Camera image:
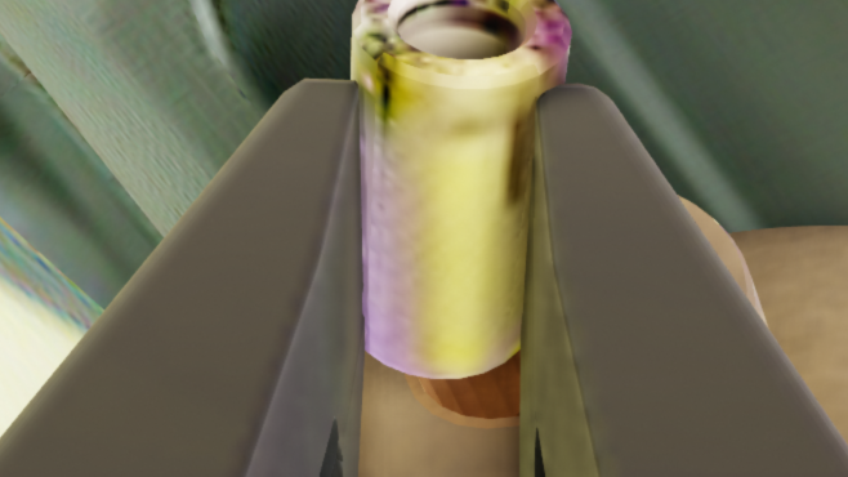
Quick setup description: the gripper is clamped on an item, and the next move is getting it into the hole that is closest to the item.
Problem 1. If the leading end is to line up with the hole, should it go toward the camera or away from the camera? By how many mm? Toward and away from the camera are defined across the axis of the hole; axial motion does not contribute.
away, 0.5 mm
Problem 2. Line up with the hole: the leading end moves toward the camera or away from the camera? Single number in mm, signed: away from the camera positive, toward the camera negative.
0.5
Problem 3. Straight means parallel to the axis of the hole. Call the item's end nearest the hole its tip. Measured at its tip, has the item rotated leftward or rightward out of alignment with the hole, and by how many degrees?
Leftward, 22.1°
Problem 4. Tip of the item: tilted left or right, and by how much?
Left by 22.1°
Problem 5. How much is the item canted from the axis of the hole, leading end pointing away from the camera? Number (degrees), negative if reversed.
9.7
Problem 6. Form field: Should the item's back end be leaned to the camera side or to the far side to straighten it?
The back end should be leaned 9.7° to the far side.
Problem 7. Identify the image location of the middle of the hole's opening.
[520, 328]
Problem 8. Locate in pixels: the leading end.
[438, 313]
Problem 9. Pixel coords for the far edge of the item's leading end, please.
[414, 250]
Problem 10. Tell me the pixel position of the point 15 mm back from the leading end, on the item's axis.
[456, 84]
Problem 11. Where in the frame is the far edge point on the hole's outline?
[487, 264]
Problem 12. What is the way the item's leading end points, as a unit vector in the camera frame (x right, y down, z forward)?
[-0.03, 0.79, 0.61]
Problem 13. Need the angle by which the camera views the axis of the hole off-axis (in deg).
48.3°
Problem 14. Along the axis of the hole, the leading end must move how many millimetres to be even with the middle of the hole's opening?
4.0 mm
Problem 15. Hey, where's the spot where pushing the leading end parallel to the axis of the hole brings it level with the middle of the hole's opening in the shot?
[463, 364]
